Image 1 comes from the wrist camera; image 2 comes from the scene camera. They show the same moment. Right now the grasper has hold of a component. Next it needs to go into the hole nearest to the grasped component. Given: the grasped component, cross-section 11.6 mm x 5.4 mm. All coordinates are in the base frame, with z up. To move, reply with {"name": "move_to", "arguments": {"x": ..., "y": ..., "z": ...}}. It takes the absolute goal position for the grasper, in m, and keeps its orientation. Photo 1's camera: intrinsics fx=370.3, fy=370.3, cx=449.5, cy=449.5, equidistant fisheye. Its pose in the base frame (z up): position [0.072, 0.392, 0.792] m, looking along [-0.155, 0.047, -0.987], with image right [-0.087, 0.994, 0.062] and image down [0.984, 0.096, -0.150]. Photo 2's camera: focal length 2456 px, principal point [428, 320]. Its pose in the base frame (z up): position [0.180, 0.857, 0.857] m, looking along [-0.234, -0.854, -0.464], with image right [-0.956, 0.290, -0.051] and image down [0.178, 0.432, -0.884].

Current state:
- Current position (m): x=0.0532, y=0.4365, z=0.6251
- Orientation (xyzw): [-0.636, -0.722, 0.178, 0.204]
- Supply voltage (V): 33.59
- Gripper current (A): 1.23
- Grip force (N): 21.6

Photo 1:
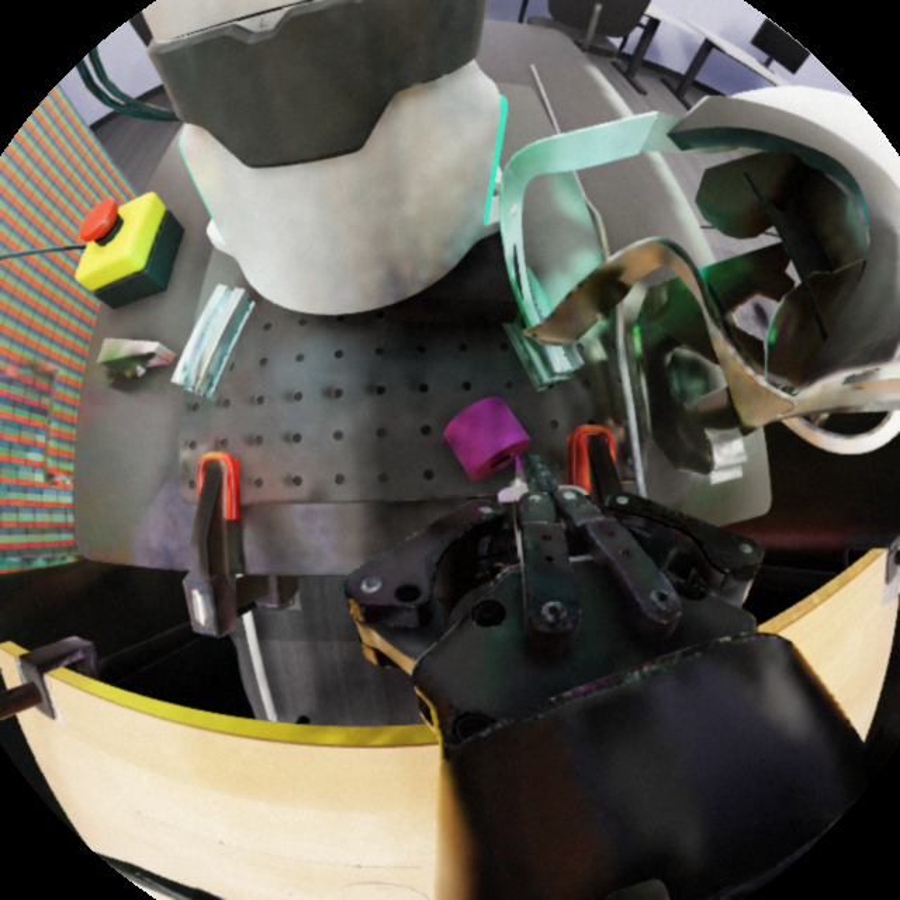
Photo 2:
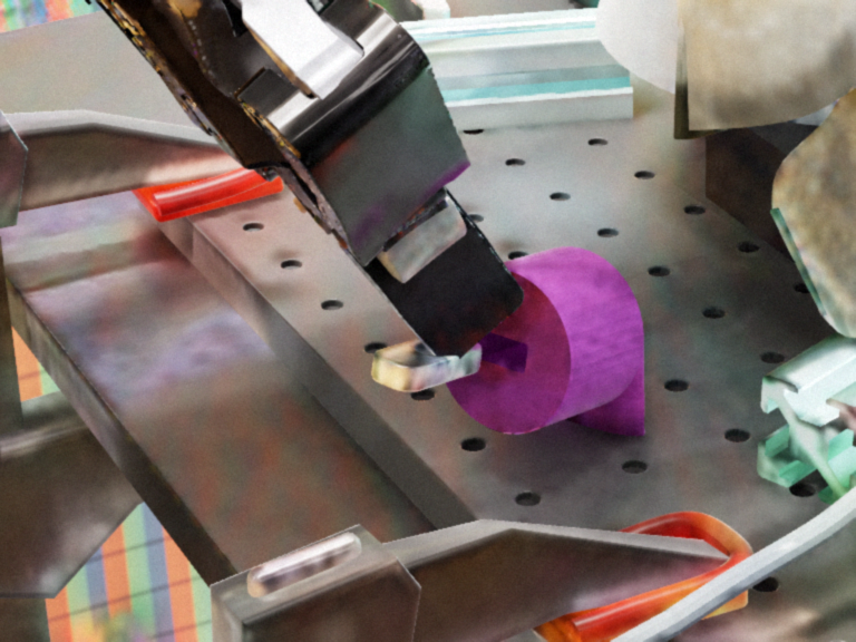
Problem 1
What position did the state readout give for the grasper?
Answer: x=0.0532, y=0.4365, z=0.6251
